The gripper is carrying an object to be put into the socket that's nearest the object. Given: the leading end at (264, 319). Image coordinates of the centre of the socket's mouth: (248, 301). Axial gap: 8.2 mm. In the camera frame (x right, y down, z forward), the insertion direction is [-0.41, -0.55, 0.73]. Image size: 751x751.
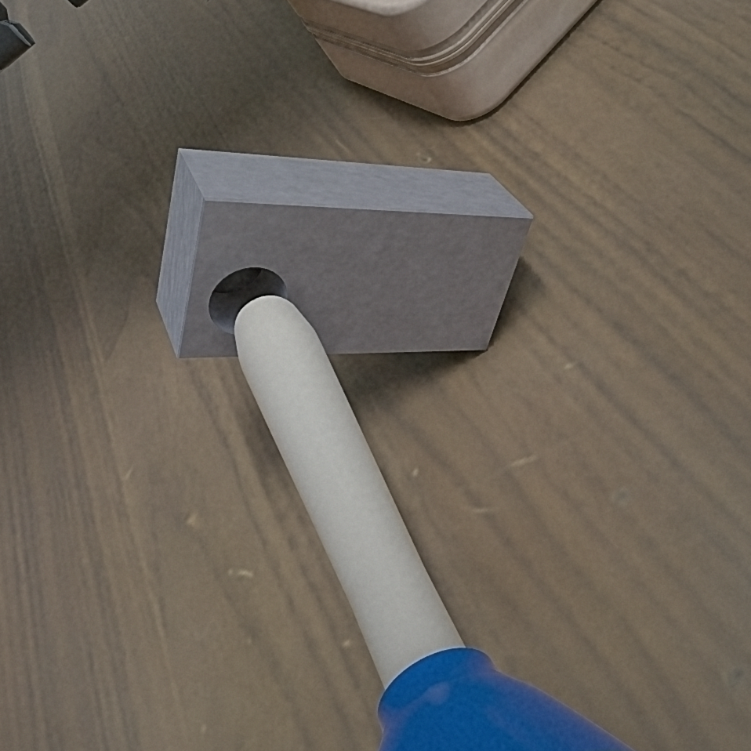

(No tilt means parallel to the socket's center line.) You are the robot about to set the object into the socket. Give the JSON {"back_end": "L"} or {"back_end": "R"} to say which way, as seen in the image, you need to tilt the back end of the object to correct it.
{"back_end": "R"}

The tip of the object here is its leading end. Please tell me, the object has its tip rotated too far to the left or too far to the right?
Too far to the right.

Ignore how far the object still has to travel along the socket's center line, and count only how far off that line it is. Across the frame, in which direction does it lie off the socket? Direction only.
right

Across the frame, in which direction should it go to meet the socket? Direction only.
left

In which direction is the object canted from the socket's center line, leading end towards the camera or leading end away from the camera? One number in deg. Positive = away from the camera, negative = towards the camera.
6

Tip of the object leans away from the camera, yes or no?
Yes
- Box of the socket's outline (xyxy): [208, 267, 287, 334]
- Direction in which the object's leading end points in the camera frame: [-0.36, -0.49, 0.80]
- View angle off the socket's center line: 37°
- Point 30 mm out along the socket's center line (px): (288, 380)
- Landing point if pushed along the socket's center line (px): (254, 299)
